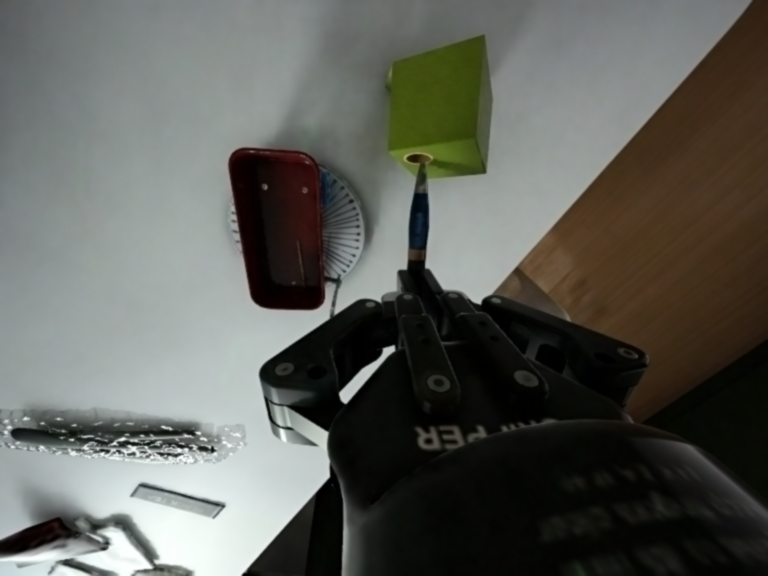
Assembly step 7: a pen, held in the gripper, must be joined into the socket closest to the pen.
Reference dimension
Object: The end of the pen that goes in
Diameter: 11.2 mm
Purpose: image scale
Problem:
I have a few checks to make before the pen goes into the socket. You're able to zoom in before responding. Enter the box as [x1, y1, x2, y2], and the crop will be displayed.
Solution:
[370, 140, 470, 240]
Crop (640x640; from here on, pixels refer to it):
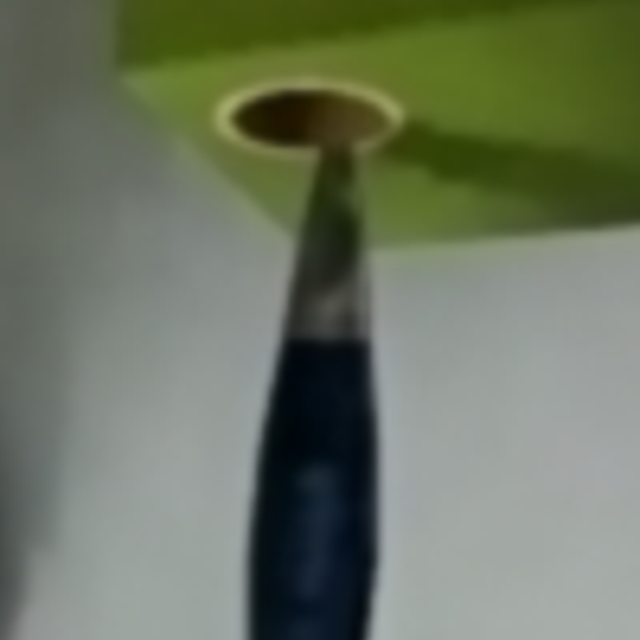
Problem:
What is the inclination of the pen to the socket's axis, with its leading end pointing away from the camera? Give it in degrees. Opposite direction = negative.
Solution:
-15
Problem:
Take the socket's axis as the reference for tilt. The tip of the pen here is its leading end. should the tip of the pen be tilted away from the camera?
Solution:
yes
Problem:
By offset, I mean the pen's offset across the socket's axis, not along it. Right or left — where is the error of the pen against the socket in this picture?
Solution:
Right
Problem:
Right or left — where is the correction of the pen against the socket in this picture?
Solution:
Left
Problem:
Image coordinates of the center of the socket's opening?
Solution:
[308, 120]
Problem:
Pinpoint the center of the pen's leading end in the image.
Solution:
[338, 143]
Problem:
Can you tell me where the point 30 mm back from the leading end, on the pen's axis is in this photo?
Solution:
[314, 521]
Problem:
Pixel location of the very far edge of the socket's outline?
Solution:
[307, 150]
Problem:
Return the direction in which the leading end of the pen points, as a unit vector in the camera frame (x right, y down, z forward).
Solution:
[0.02, -0.93, -0.35]
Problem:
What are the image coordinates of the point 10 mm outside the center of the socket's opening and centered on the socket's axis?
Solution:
[300, 247]
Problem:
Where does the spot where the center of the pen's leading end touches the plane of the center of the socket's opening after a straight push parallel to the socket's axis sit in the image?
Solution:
[340, 119]
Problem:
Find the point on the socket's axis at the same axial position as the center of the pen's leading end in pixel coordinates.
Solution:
[307, 144]
